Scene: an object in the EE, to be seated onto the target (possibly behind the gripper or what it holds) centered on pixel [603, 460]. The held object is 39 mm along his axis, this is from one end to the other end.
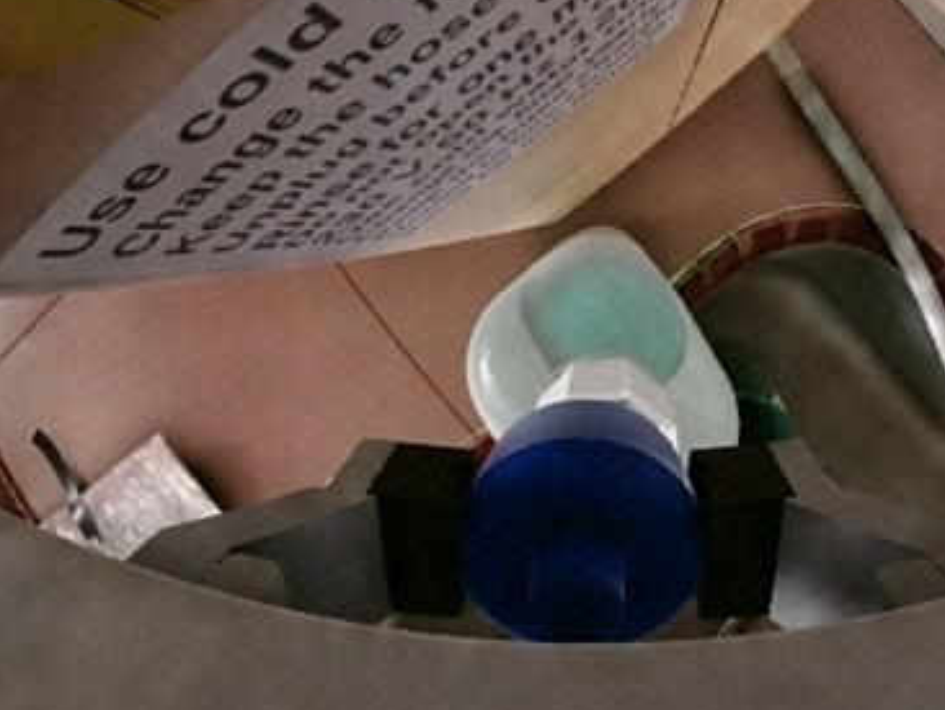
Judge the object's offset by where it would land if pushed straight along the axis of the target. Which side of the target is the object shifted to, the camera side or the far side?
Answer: The far side, 3.8 mm.
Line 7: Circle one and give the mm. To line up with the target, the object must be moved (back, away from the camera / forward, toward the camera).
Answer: Forward, toward the camera, 3.8 mm
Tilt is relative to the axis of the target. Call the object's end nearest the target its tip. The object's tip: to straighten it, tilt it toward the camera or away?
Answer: Toward, by 4°.
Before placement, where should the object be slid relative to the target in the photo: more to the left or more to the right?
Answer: It should be slid more to the right.
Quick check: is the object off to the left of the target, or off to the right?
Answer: It's off to the left.
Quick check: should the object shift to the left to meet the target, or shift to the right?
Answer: It should shift to the right.
